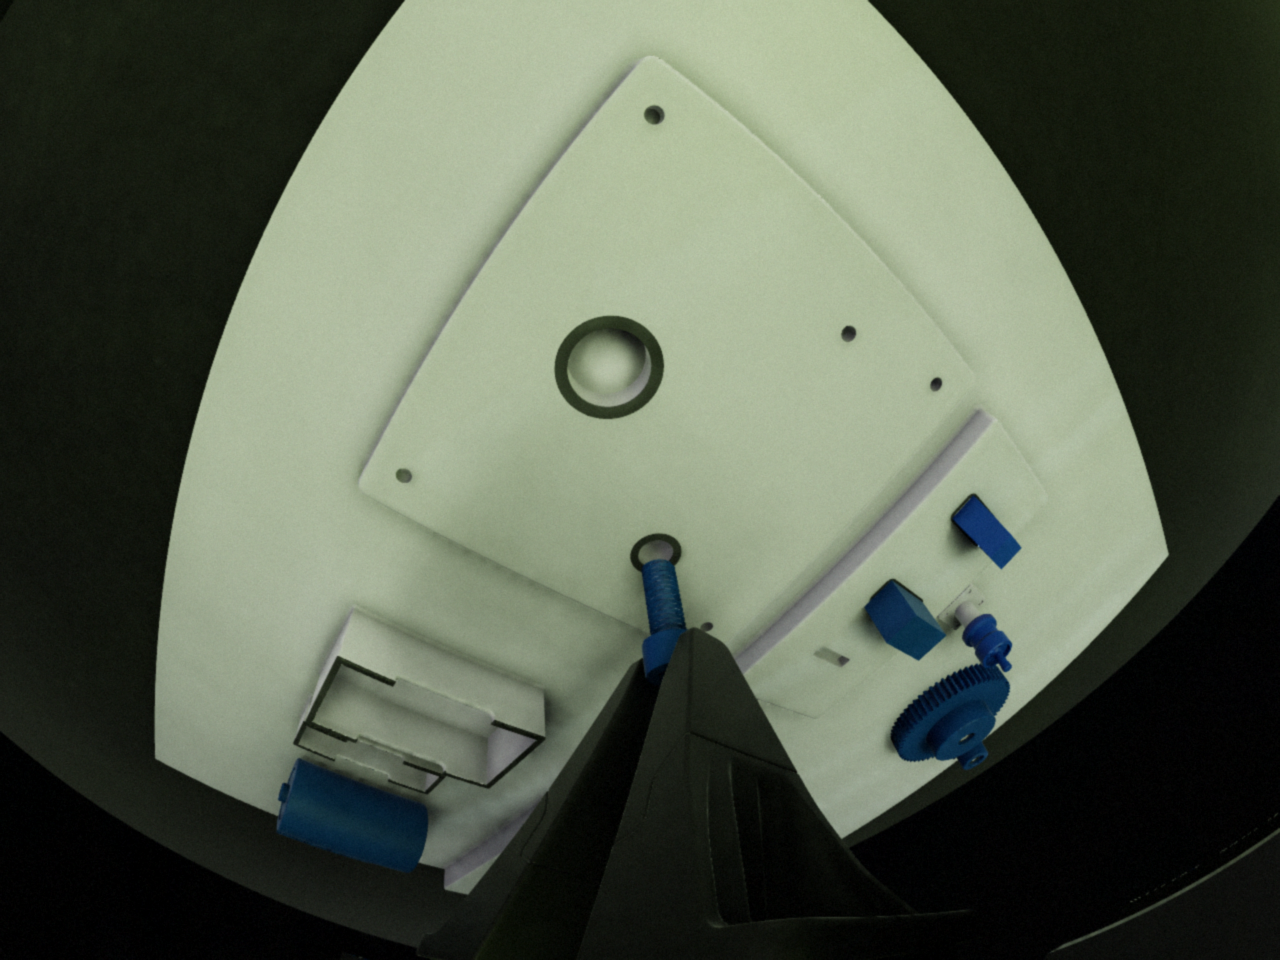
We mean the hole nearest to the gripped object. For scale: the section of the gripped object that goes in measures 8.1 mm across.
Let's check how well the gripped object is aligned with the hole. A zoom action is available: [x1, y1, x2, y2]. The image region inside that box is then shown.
[560, 490, 760, 690]
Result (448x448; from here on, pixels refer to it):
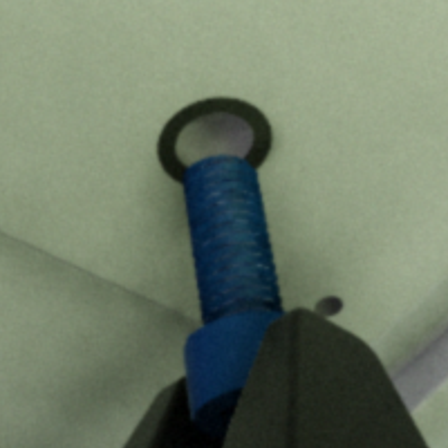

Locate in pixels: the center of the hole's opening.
x=215, y=144

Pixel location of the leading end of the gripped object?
x=219, y=177

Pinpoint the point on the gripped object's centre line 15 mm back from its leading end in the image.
x=239, y=295

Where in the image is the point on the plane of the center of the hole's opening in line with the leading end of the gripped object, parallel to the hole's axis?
x=212, y=147

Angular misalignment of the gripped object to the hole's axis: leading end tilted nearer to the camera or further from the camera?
nearer

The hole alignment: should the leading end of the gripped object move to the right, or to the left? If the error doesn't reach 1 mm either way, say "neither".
neither

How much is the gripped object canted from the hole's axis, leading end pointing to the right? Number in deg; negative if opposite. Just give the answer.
4

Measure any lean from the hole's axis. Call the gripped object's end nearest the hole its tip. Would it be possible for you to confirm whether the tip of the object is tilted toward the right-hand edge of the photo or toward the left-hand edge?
It is tilted toward the right-hand edge.
